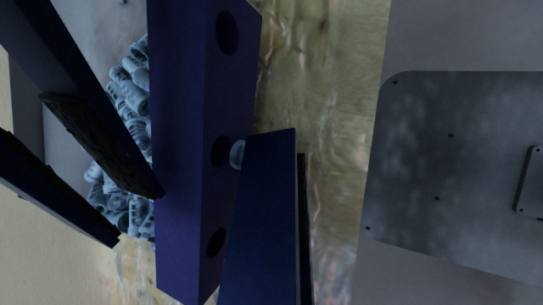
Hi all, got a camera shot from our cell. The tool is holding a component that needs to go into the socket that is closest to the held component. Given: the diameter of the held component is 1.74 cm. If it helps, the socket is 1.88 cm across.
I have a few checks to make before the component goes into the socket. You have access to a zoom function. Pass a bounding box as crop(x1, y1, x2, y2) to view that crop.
crop(190, 110, 290, 210)
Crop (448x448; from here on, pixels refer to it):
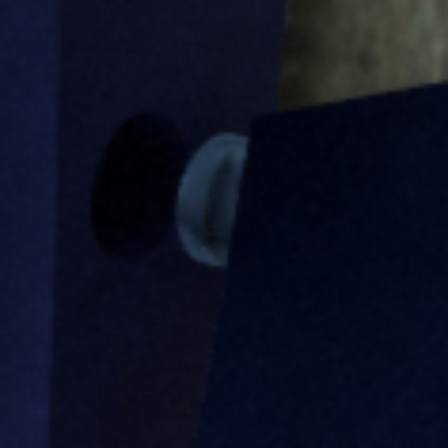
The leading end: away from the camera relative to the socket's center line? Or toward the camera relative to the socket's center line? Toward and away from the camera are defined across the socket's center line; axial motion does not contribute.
Away
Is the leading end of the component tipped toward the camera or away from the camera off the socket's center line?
Away
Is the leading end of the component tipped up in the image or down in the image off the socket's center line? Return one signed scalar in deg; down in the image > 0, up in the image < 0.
0
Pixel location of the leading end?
(216, 197)
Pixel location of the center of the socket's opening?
(142, 187)
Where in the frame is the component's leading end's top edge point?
(231, 134)
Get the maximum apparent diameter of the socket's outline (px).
154 px
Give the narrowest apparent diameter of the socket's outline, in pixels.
90 px
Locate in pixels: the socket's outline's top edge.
(160, 112)
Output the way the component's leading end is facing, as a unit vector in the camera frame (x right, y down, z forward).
[-0.88, -0.18, 0.44]
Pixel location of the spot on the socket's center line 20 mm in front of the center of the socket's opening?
(286, 221)
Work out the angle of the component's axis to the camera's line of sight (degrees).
55°
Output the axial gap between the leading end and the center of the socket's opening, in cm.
0.30 cm
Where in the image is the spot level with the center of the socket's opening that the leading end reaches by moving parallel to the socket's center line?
(197, 193)
